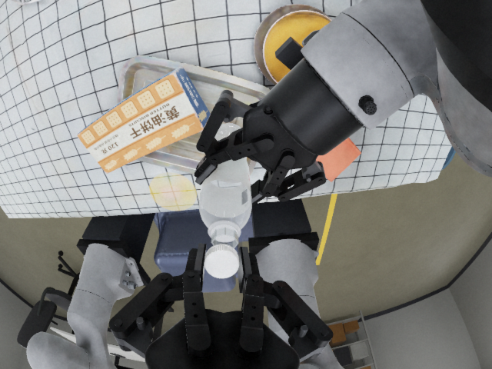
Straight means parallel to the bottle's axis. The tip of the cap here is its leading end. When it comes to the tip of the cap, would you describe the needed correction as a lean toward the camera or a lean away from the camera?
Toward
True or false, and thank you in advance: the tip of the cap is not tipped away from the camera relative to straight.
False
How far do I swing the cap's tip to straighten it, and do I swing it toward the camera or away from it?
24°, toward the camera
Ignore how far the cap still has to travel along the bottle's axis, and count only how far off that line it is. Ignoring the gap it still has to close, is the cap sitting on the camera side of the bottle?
No
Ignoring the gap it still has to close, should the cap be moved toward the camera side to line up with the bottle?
Yes
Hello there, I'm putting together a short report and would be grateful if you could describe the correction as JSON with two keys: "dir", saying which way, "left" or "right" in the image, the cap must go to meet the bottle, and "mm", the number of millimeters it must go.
{"dir": "right", "mm": 2}
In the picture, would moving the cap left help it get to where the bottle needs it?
No
